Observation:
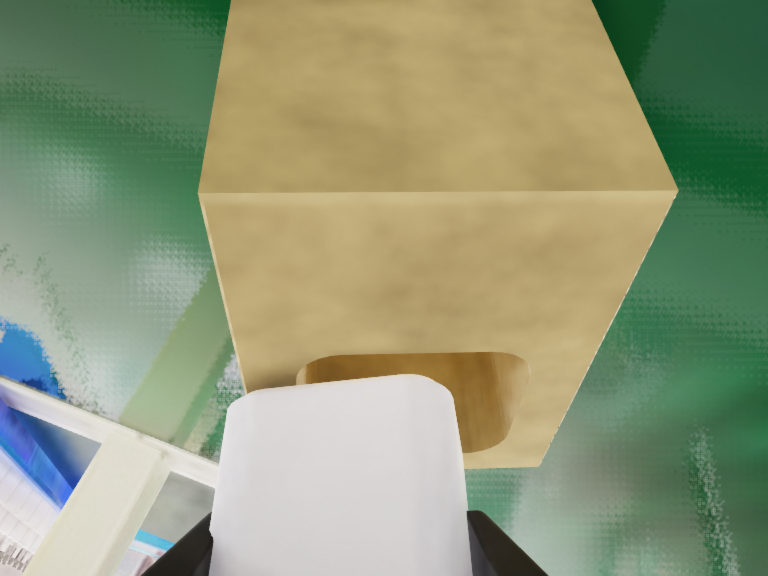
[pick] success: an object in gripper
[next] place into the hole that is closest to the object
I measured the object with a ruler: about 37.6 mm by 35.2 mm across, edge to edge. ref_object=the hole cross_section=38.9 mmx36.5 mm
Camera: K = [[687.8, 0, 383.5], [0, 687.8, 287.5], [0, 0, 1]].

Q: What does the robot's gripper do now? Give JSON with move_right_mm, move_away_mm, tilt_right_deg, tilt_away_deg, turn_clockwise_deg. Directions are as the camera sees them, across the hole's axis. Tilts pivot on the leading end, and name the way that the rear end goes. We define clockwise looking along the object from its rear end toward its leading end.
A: {"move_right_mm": 10.5, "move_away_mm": -1.9, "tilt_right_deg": 2, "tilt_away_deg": 2, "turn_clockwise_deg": 11}

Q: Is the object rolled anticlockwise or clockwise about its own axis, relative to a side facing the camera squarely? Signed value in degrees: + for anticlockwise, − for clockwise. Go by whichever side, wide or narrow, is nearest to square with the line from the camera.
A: 11.8

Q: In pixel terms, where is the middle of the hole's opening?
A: (409, 410)

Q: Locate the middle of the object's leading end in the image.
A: (351, 429)

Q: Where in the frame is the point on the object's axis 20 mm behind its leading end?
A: (349, 541)

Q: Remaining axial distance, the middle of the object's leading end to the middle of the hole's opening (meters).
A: 0.0021 m

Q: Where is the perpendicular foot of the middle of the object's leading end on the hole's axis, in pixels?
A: (410, 421)

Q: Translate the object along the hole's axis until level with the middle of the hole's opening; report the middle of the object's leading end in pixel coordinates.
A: (351, 418)

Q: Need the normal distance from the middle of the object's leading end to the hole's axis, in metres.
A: 0.0107 m
